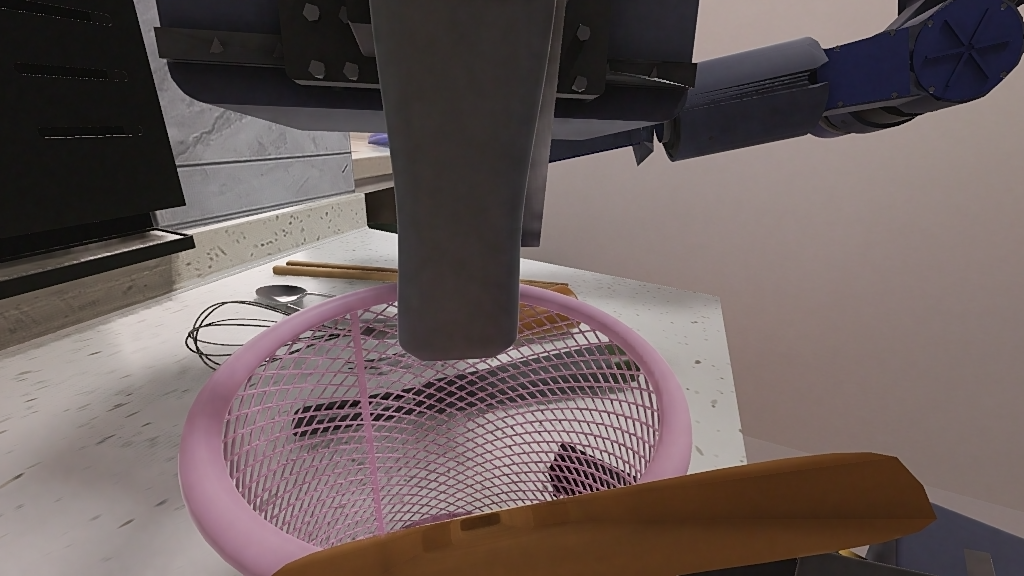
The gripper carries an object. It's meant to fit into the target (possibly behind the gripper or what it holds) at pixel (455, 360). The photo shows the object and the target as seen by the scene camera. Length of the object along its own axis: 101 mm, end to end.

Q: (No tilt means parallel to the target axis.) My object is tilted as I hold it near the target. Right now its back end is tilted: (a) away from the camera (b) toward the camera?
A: b
